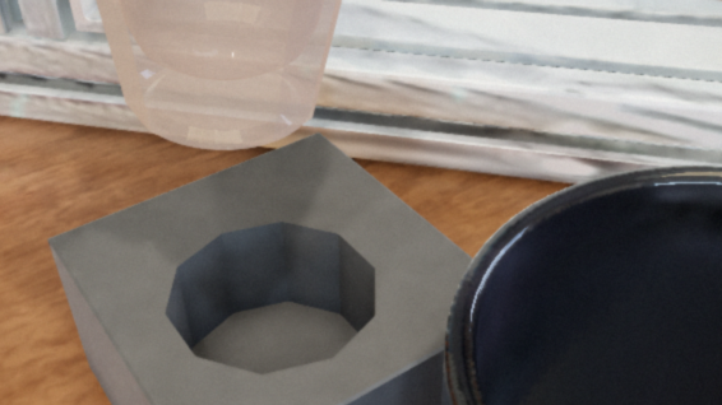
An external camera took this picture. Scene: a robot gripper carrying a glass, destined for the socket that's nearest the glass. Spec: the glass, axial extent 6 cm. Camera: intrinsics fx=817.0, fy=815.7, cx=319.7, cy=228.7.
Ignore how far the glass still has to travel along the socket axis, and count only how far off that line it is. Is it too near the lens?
No

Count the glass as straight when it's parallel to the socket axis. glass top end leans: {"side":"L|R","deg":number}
{"side":"R","deg":6}

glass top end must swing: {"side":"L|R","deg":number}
{"side":"L","deg":6}

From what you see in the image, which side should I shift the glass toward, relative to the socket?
The right

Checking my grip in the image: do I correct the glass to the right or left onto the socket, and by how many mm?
Right, 6 mm
